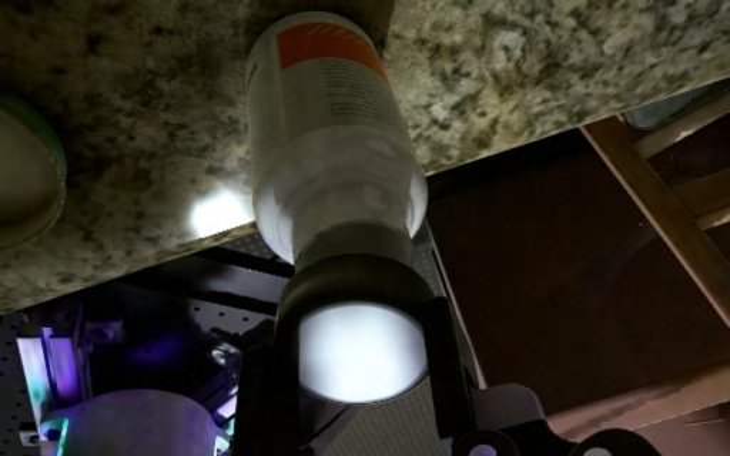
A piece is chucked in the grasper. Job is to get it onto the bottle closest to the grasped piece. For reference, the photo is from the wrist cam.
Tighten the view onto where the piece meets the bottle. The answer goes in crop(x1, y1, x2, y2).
crop(230, 150, 480, 400)
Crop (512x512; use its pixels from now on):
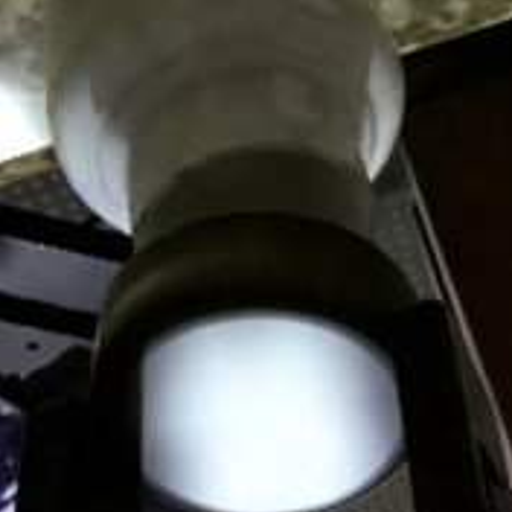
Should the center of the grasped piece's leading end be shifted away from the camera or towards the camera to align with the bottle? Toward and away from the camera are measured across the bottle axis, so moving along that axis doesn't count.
towards
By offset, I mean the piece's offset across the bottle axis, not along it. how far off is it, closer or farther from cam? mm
farther, 5.6 mm
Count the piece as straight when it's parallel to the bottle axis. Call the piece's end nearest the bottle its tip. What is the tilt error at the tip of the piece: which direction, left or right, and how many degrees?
Right, 8°
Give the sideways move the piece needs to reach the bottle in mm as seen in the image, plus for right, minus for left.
+2.1 mm
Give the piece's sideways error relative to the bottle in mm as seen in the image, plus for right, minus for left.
-2.1 mm
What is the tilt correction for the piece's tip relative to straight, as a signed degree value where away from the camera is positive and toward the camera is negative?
-7°
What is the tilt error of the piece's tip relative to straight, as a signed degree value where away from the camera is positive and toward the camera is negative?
+7°
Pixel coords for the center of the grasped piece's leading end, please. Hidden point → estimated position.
[260, 333]
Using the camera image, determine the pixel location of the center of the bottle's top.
[257, 236]
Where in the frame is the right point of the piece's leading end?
[422, 315]
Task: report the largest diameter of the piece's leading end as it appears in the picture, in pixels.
324 px
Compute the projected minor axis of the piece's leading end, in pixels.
233 px
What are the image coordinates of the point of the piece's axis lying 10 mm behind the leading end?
[260, 393]
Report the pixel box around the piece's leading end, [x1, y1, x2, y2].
[98, 207, 422, 441]
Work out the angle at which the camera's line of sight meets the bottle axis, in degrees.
46°
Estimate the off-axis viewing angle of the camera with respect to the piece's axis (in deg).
45°
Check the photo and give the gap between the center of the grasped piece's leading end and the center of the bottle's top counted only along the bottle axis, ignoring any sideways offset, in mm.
11.1 mm
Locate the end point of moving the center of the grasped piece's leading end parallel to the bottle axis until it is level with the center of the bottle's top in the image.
[247, 268]
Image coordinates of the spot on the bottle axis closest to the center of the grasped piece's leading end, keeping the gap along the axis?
[271, 300]
